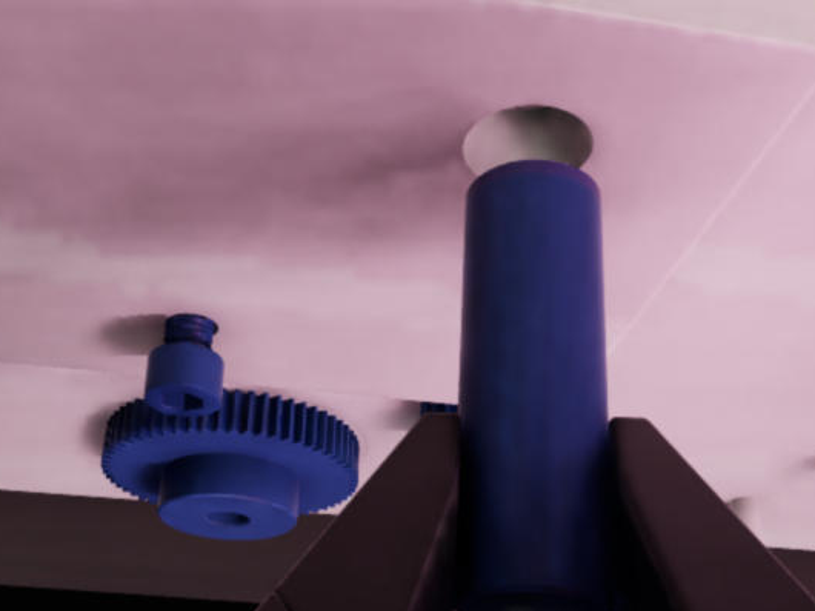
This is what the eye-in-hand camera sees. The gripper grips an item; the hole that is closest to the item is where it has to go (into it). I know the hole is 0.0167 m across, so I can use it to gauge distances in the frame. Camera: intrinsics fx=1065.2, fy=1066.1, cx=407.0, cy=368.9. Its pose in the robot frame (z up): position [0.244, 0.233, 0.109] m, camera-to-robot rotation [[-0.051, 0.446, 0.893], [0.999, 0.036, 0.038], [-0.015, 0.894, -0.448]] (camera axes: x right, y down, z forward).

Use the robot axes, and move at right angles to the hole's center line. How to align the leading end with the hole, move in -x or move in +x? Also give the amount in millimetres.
8.5 mm +x
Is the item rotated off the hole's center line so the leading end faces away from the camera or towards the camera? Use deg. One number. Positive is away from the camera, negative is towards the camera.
0
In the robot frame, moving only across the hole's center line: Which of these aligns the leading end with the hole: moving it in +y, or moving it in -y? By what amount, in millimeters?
1.2 mm +y
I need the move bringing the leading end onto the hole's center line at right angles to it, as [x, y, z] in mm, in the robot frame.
[8.5, 1.2, 0.0]
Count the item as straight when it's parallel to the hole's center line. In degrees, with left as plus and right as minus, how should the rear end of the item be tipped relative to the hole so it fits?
-2°
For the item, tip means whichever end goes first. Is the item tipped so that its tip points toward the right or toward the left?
Its tip points toward the right.
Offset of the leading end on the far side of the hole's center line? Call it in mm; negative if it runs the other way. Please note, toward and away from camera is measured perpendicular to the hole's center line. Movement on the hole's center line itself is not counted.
-8.5
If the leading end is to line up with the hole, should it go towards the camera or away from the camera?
Away
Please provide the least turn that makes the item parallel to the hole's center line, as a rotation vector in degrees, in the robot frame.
[-2, 0, 0]
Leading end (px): [532, 197]
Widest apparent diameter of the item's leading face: 135 px
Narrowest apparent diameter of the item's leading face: 79 px
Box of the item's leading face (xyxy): [465, 156, 601, 235]
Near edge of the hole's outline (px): [525, 106]
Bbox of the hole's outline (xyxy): [463, 106, 592, 186]
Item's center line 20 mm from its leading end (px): [533, 346]
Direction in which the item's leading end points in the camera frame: [0.05, -0.90, 0.44]
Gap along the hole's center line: 14.0 mm
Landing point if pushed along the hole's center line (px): [528, 105]
